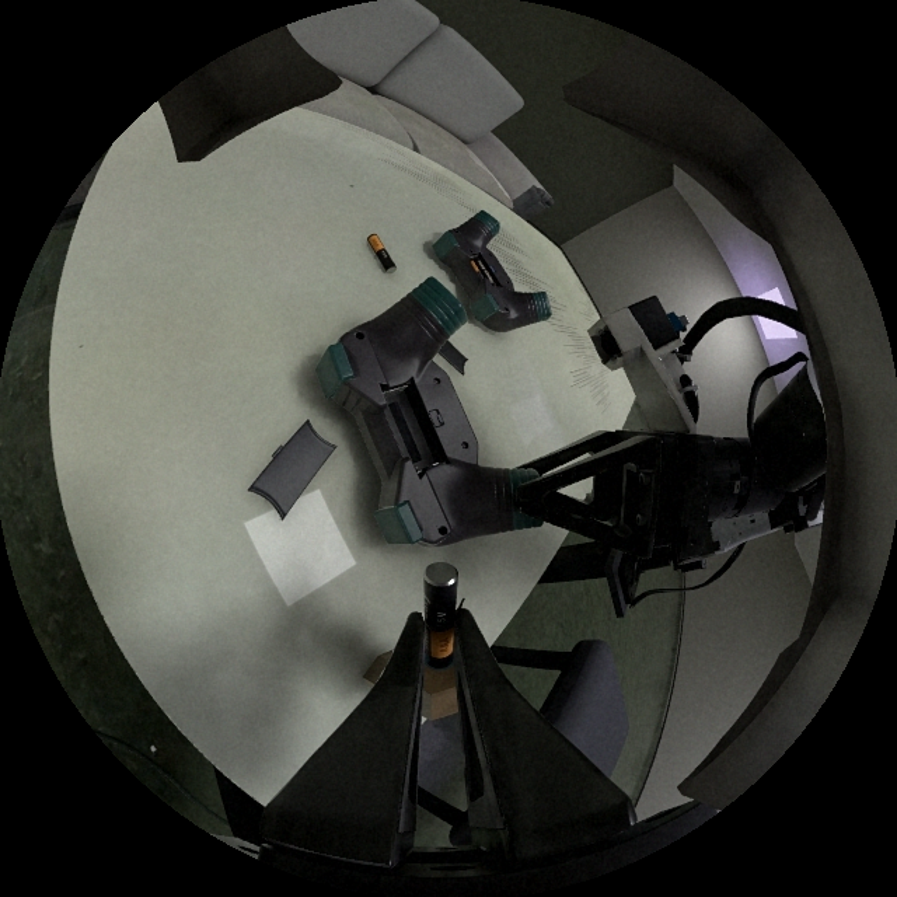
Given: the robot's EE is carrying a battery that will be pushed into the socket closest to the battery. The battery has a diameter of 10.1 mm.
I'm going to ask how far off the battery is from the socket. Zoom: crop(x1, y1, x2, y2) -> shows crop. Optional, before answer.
crop(360, 550, 510, 700)
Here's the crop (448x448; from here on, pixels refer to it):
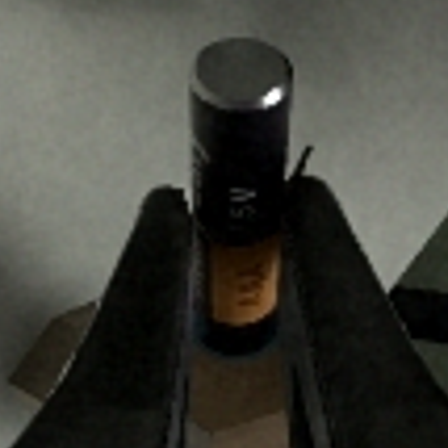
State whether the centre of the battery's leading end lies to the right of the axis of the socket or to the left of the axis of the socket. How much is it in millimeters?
0.1 mm left
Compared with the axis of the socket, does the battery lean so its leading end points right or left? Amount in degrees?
1 degree right
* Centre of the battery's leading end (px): [235, 305]
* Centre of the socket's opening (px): [235, 320]
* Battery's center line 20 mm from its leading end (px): [237, 217]
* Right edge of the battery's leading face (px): [274, 306]
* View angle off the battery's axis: 31 degrees
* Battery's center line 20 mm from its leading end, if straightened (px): [239, 216]
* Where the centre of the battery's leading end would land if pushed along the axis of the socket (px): [235, 310]
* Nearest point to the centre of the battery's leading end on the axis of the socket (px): [236, 315]
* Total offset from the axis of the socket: 1.6 mm
